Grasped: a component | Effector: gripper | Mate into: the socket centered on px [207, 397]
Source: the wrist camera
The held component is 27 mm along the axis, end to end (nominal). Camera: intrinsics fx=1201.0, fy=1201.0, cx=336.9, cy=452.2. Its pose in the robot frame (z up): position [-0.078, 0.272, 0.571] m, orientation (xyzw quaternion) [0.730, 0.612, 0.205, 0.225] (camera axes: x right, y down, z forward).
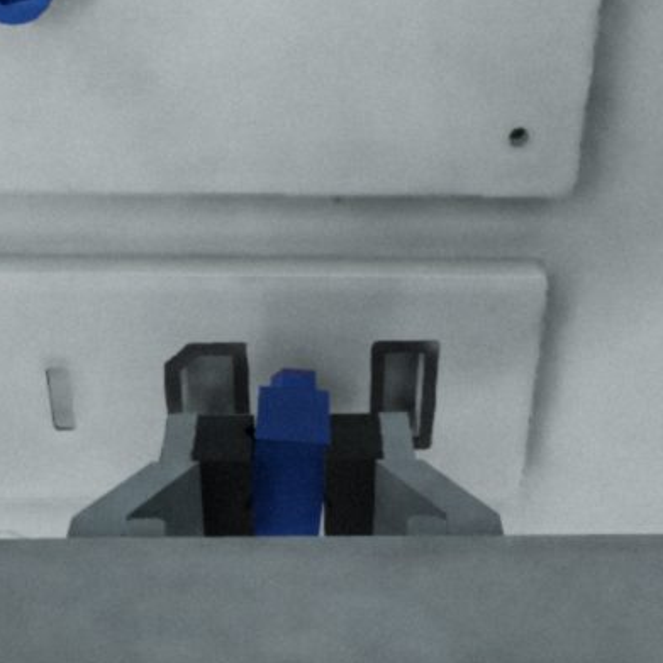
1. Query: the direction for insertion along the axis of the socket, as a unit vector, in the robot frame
[0.00, 0.00, -1.00]
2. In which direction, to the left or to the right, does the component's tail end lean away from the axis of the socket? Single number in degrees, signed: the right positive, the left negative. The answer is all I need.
0
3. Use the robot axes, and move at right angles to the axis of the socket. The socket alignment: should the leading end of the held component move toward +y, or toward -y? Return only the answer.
-y
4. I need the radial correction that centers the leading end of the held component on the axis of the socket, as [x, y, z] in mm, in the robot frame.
[-1.2, -15.6, 0.0]
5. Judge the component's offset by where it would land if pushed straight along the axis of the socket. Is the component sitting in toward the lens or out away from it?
in
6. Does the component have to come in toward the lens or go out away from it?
out
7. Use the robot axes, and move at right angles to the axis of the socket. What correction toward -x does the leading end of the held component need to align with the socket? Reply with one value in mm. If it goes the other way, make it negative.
1.2
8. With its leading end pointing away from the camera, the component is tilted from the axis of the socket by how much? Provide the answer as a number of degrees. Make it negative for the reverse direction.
1
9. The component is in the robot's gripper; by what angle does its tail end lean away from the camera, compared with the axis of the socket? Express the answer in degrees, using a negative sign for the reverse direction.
-1
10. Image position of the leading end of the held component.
x=289, y=408
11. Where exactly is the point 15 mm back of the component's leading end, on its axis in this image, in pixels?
x=288, y=454
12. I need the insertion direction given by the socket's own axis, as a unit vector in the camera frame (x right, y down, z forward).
[-0.02, -0.58, 0.81]
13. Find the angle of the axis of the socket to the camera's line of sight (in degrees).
33
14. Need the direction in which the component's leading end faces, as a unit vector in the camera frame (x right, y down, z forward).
[-0.02, -0.56, 0.83]
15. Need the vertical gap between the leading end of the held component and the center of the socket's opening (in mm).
6.1
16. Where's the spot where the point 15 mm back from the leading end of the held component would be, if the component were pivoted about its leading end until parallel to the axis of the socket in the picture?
x=289, y=455
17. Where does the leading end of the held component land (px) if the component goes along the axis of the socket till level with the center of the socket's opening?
x=290, y=390
